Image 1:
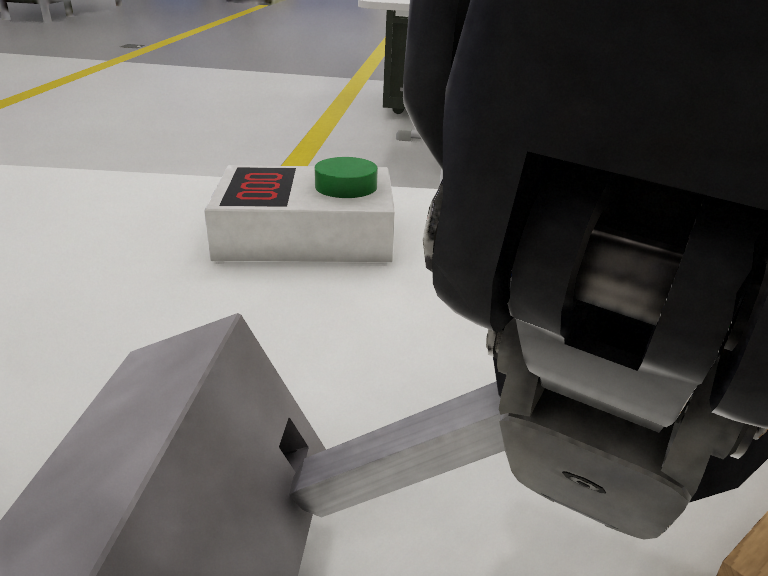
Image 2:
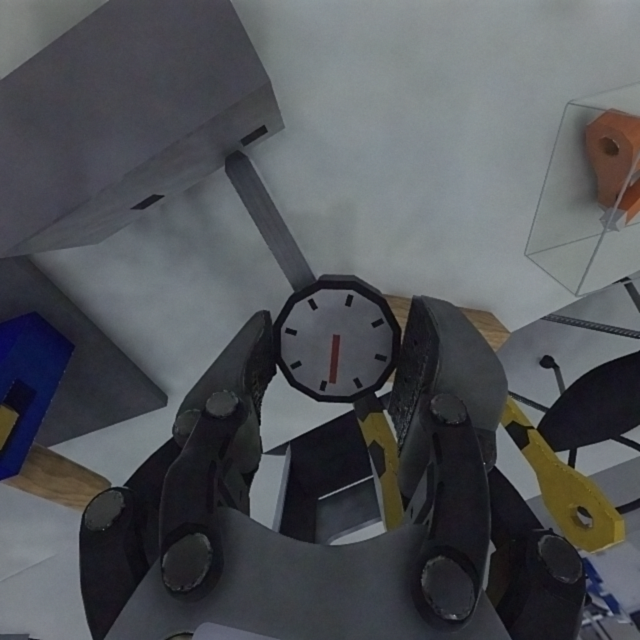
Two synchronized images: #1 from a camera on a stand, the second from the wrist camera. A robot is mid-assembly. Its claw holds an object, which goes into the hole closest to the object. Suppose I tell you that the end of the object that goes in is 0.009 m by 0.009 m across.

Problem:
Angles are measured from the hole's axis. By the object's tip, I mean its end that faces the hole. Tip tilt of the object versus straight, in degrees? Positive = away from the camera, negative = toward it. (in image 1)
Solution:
+3°

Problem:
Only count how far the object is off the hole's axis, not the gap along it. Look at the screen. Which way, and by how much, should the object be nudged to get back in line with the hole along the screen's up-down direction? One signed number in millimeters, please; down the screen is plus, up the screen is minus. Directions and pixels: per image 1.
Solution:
-9 mm

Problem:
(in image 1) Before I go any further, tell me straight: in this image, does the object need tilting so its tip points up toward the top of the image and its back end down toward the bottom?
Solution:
Yes

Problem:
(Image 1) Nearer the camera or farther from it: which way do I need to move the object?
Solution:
Farther from it.
